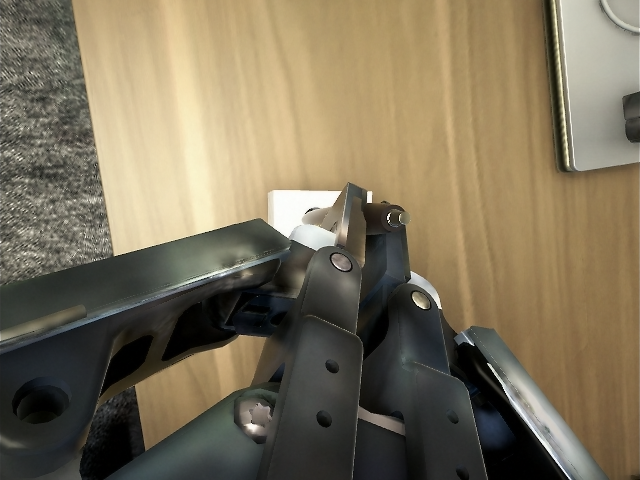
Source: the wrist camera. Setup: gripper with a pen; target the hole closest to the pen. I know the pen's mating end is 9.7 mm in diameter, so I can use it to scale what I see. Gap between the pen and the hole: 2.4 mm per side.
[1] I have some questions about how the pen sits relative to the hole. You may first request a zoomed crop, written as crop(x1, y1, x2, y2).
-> crop(240, 180, 340, 280)
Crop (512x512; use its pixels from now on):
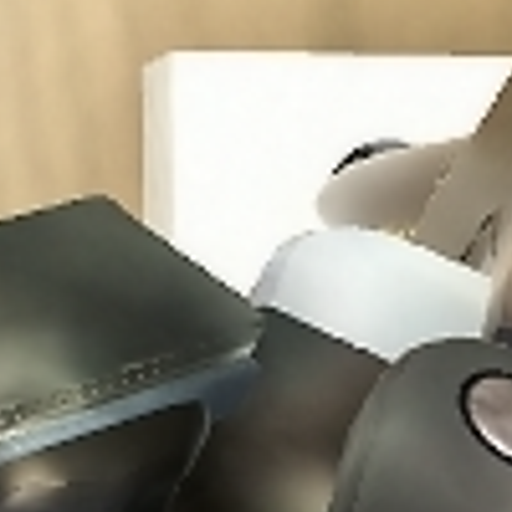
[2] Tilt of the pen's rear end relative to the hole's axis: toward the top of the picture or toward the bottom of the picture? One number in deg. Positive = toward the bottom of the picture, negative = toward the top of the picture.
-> -1
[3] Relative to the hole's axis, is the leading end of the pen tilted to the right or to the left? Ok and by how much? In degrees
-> 0°
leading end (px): (338, 204)
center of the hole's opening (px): (388, 205)
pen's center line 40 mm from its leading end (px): (413, 203)
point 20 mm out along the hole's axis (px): (426, 210)
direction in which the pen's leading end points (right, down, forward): [-0.20, -0.04, 0.98]
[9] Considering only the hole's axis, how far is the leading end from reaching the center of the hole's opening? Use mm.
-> Hard to tell when looking along the axis: roughly 0 to 7 mm. A look from the side would help.
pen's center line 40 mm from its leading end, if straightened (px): (412, 214)
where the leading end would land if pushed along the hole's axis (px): (335, 204)
